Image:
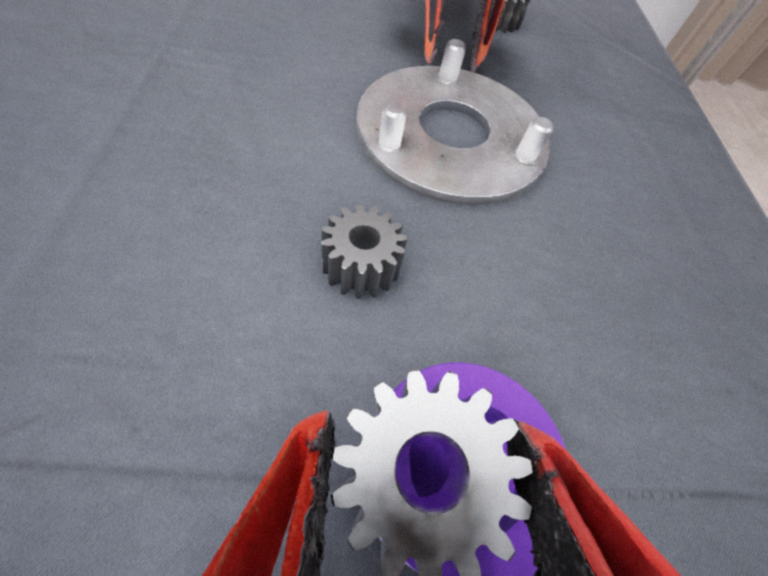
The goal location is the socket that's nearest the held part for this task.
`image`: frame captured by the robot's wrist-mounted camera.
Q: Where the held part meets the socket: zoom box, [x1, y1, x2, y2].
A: [180, 176, 580, 576]
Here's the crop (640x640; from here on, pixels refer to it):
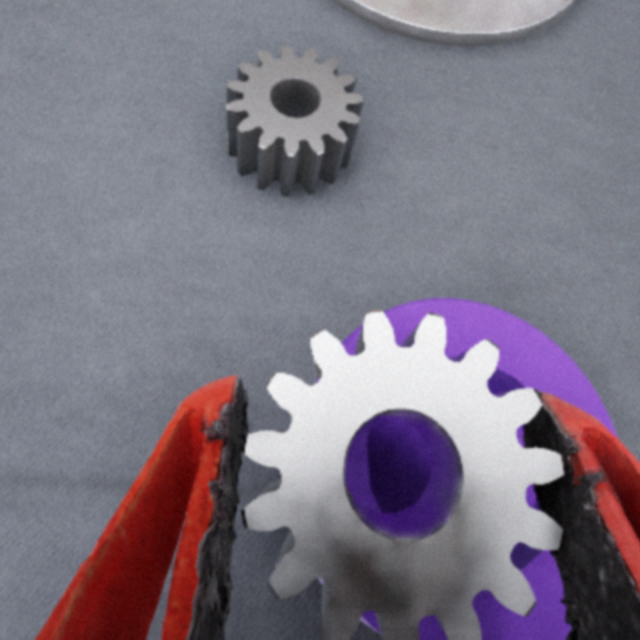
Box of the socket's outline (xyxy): [367, 356, 565, 579]
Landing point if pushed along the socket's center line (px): (359, 476)
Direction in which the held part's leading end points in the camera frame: [0.00, 0.38, 0.93]

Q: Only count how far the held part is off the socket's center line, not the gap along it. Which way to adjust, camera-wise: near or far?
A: Far.

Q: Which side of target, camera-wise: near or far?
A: Near.
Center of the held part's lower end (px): (385, 462)
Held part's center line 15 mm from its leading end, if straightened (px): (406, 451)

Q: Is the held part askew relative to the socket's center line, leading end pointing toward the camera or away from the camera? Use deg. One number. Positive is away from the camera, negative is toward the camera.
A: 9.3

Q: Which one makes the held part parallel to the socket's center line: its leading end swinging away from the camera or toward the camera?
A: Toward
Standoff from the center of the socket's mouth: 26 mm
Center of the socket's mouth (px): (467, 459)
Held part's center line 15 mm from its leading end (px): (394, 467)

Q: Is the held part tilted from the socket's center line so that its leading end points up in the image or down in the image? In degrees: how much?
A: Up, 5.3°

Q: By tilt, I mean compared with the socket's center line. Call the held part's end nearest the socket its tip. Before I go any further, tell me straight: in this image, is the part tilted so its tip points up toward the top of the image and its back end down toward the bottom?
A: Yes
